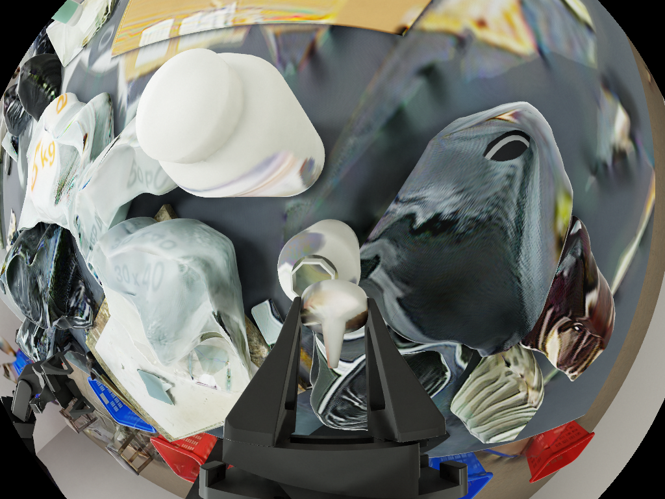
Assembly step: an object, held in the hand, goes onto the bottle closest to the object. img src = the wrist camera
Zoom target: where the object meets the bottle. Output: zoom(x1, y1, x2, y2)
zoom(250, 220, 420, 390)
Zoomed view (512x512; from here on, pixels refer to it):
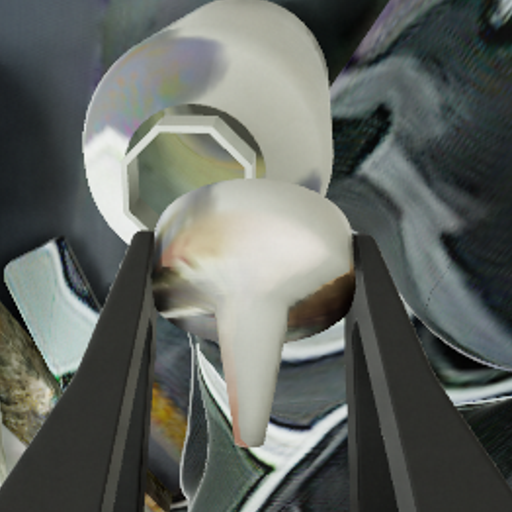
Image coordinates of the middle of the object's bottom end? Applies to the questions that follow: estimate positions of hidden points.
[253, 239]
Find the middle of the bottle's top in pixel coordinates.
[186, 190]
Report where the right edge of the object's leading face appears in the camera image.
[346, 253]
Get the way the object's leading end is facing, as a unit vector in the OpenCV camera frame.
[0.02, -0.67, 0.74]
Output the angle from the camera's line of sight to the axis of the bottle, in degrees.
21.6
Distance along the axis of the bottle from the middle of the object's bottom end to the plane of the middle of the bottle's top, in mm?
25 mm
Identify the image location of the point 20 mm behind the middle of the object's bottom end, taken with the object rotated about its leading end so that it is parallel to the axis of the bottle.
[244, 286]
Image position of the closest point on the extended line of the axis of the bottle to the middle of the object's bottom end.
[165, 233]
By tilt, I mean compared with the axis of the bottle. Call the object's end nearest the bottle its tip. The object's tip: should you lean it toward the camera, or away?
away
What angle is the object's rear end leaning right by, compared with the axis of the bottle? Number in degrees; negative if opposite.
12.3
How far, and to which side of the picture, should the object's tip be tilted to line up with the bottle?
12.3° to the right
